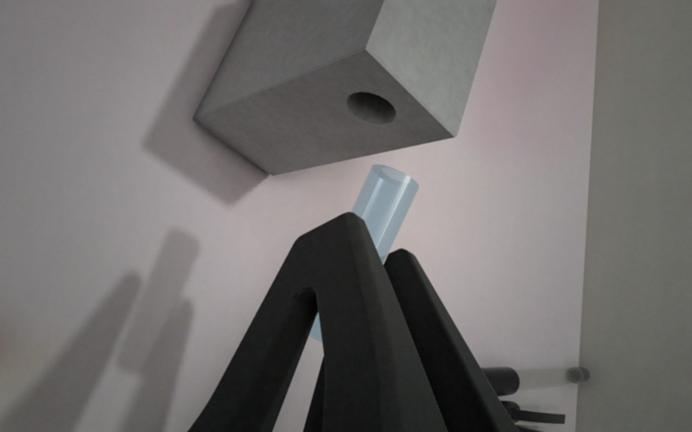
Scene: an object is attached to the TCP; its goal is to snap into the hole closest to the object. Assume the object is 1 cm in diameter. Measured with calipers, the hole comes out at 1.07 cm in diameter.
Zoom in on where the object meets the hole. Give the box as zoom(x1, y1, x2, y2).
zoom(260, 20, 520, 280)
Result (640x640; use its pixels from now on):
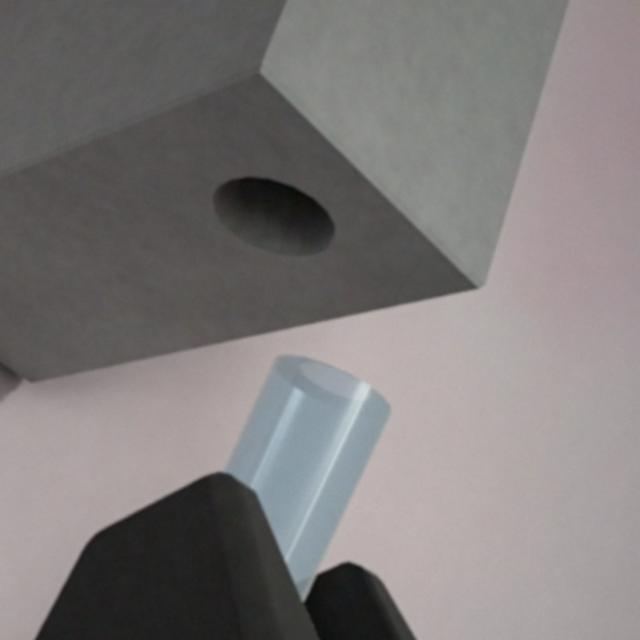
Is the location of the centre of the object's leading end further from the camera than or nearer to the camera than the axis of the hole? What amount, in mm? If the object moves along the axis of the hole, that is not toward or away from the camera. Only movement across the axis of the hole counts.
2 mm nearer
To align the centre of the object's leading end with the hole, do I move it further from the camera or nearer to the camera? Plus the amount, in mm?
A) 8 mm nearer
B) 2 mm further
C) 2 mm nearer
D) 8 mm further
B
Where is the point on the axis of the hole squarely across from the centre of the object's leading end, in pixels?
(222, 357)
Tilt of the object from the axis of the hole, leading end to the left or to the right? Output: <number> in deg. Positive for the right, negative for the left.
6
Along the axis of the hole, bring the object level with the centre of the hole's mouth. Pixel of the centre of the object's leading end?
(382, 238)
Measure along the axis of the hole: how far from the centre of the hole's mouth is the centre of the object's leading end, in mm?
14 mm
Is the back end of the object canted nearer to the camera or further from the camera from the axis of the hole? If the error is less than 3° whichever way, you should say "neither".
Further
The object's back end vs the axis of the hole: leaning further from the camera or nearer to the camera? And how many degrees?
10° further
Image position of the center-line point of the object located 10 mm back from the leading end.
(281, 496)
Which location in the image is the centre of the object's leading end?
(334, 381)
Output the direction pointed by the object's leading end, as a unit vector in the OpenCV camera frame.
[0.42, -0.89, 0.20]
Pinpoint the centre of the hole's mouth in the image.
(273, 218)
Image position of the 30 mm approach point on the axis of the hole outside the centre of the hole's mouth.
(153, 541)
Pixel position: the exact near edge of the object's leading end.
(342, 362)
